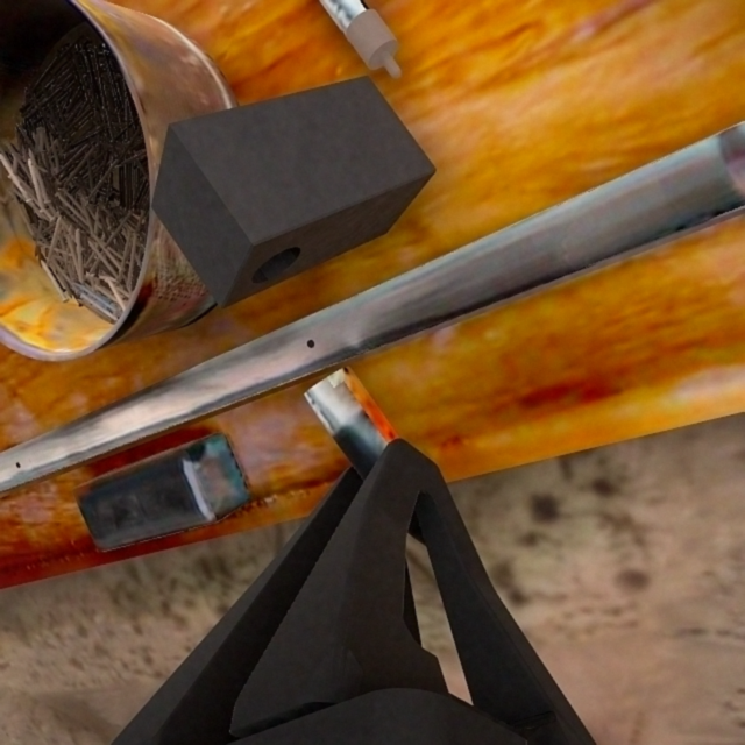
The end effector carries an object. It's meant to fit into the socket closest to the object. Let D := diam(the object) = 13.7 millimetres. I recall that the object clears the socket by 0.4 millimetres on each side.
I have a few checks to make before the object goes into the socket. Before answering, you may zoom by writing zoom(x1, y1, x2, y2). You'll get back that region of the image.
zoom(60, 210, 380, 530)
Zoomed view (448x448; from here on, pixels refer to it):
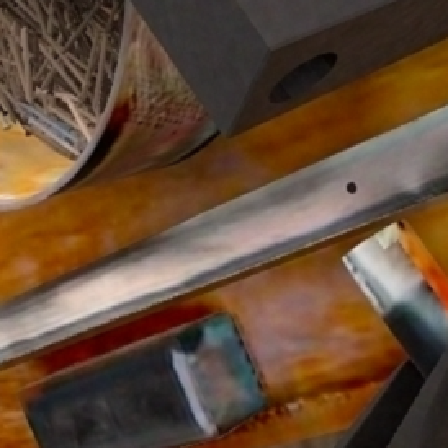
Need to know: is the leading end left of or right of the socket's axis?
left
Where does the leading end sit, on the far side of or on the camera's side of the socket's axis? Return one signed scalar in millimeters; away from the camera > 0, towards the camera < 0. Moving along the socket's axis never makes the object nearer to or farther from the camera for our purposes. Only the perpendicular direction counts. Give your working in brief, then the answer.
Leading end at (372,238), socket at (303,78)
Gap along the axis ≈ 29.5 mm
Pushed straight in, it lands at (278,103)
Its miss has a component of 7.5 px away from the camera
Scale that way ≈ 1.68 px/mm
Offset = 7.5 / 1.68 = 4.5 mm
Answer: +4.5
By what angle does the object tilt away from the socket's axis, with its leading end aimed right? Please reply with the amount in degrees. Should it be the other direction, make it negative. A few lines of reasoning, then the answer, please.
Leading end at (372,238)
20 mm back along its center line: (437,331)
If it were straight, that would be at (437,331)
The difference has a component of 0.5 px left
At about 5.73 px/mm, that's 0.5 / 5.73 = 0.1 mm
Its back end leans asin(0.1 / 20) = 0° that way
Answer: 0
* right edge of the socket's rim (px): (337,54)
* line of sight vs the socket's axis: 73 degrees
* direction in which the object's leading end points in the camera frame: [-0.57, -0.82, 0.08]
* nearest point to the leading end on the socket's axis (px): (399,216)
